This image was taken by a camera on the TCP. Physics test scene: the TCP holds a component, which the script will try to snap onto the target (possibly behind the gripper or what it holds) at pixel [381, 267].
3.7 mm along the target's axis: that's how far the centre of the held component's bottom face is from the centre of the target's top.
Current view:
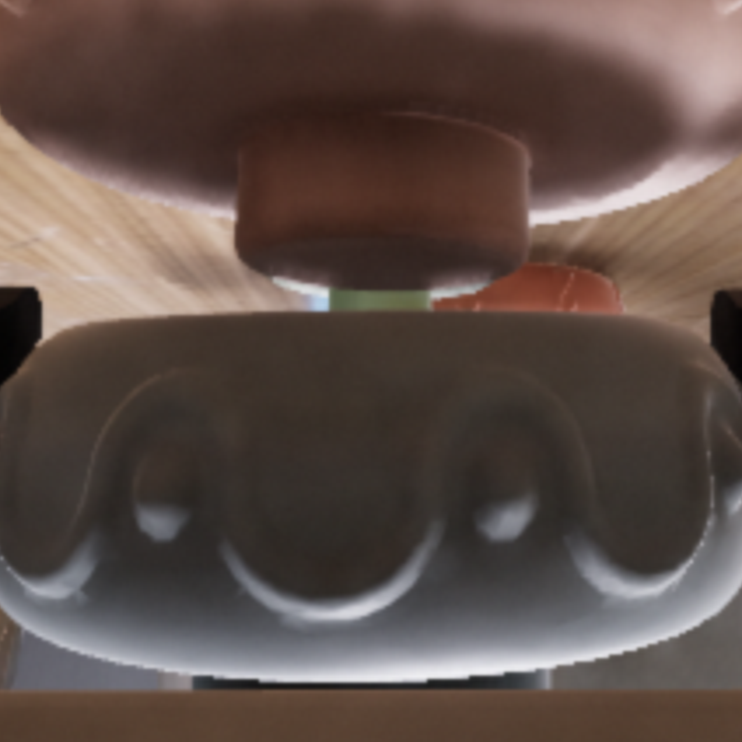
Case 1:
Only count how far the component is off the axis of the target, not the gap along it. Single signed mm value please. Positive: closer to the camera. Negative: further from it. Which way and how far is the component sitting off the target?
-5
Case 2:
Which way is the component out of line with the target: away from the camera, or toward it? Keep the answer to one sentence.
It is out of line away from the camera.
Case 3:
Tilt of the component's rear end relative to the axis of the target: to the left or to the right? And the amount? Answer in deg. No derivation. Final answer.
Right, 1 degree
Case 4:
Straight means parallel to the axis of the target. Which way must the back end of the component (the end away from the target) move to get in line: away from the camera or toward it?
Toward it
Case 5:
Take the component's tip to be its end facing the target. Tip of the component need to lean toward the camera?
No
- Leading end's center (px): (375, 325)
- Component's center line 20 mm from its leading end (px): (372, 636)
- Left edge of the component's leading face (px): (58, 328)
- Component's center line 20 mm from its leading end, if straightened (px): (366, 640)
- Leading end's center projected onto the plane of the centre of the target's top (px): (376, 278)
